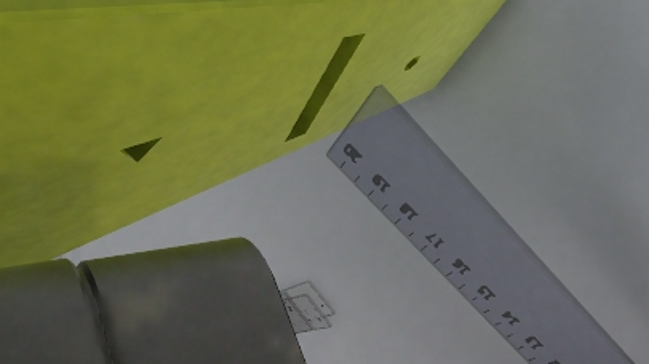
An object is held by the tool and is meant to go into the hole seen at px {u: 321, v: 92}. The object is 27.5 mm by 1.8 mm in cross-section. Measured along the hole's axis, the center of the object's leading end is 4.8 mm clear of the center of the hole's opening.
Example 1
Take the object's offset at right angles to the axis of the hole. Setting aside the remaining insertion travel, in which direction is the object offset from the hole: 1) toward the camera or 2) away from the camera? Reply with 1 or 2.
2
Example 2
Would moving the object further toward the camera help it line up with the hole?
Yes
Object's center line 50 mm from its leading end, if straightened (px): (490, 268)
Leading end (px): (350, 121)
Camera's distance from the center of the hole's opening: 9.4 cm
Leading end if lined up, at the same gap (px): (338, 109)
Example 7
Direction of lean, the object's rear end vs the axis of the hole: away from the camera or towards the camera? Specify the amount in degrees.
Away, 1°
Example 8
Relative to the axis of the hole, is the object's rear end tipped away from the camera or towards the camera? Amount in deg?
Away, 1°
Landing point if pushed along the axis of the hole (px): (336, 106)
